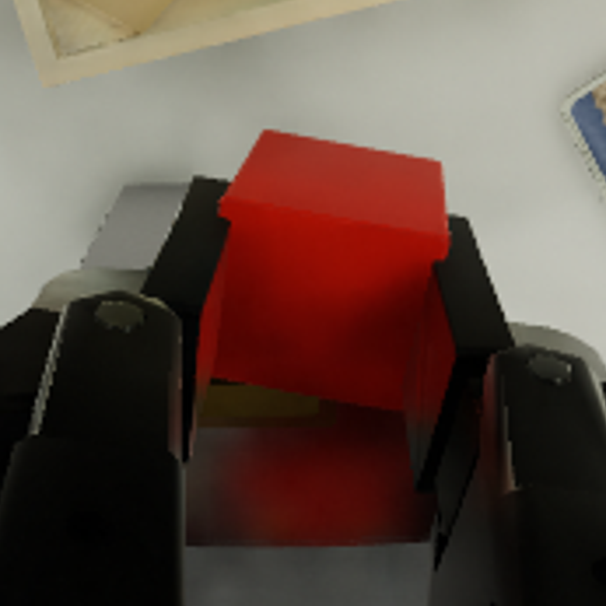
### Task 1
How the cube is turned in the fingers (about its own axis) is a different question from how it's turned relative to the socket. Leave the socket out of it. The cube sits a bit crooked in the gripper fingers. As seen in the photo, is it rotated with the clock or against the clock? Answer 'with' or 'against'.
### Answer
with
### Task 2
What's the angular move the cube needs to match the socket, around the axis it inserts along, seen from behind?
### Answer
7 degrees counterclockwise
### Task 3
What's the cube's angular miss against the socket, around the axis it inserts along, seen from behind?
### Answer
7 degrees clockwise
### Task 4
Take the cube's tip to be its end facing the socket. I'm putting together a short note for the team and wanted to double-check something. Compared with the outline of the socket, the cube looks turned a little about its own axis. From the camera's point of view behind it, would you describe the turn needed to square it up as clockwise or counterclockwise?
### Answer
Counterclockwise
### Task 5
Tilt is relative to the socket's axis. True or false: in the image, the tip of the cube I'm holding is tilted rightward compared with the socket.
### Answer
False
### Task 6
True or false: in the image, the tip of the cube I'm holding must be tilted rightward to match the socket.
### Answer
True
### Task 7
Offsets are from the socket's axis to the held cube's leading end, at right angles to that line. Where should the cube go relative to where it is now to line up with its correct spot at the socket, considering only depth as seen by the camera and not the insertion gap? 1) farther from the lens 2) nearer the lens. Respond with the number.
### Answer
1
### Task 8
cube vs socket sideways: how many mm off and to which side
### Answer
14.6 mm, right
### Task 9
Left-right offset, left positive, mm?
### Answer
-14.6 mm
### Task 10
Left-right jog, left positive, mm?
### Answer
14.6 mm
